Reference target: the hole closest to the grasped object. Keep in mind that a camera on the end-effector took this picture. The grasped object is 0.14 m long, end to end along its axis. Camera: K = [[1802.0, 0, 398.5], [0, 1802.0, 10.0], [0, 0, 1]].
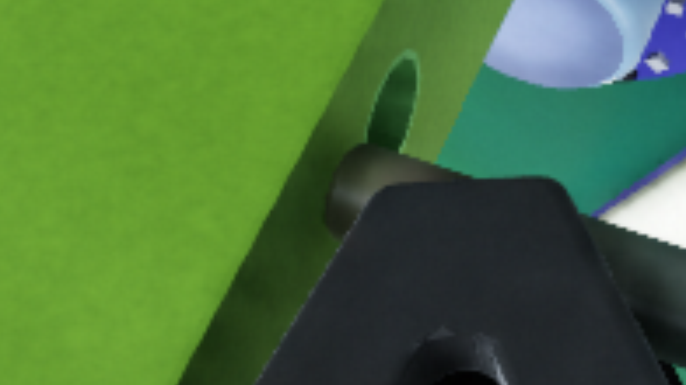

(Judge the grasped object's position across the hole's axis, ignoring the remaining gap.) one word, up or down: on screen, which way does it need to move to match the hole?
up
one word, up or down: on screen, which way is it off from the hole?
down
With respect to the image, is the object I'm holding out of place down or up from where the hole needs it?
down
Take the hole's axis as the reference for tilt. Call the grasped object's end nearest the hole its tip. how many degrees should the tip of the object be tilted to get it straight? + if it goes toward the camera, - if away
+5.9°
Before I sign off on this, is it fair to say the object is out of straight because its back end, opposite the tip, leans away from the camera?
No
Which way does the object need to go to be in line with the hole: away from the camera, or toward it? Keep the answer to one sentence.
It needs to go away from the camera.
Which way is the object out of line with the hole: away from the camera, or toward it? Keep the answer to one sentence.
It is out of line toward the camera.
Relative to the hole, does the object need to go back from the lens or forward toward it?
Back from the lens, 10 mm.
